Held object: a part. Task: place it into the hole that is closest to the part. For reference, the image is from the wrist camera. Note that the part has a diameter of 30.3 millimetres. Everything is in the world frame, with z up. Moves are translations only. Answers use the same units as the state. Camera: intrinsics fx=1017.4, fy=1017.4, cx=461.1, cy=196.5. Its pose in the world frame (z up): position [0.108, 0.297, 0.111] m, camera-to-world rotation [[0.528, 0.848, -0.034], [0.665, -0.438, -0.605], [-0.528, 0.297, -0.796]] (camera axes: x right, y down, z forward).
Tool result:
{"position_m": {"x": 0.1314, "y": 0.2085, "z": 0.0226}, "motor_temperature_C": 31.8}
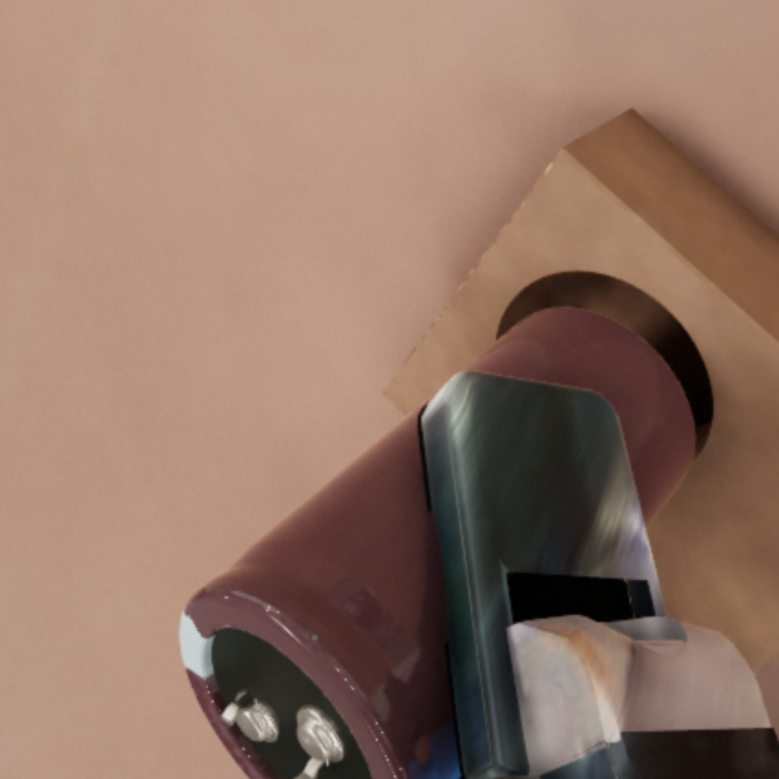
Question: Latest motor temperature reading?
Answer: 31.8 C
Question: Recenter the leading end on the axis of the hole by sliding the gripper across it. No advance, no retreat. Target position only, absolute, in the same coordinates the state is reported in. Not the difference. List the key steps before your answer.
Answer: Now at {"x": 0.1314, "y": 0.2085, "z": 0.0226}
Move by {"x": -0.0017, "y": -0.0004, "z": 0.0000}
x: 0.1314 - 0.0017 = 0.1297
y: 0.2085 - 0.0004 = 0.2081
z: 0.0226 + 0.0000 = 0.0226
Final answer: {"x": 0.1297, "y": 0.2081, "z": 0.0226}
